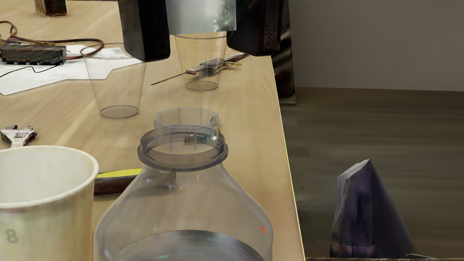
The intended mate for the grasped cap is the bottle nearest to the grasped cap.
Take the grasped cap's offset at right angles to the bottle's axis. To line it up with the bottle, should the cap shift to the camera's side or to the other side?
the other side

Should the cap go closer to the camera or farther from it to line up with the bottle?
Farther

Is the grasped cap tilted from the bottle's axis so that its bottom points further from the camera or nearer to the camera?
Nearer

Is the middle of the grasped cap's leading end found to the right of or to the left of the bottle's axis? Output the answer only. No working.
Right

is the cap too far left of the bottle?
no

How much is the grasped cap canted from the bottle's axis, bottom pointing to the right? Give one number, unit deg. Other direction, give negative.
4

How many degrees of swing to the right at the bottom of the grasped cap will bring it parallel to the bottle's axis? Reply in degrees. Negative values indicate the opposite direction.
-4
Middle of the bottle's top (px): (186, 116)
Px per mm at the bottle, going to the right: 3.1
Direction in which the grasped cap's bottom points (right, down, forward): [0.06, 0.98, 0.20]
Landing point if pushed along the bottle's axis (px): (193, 120)
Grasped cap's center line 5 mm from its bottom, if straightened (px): (192, 15)
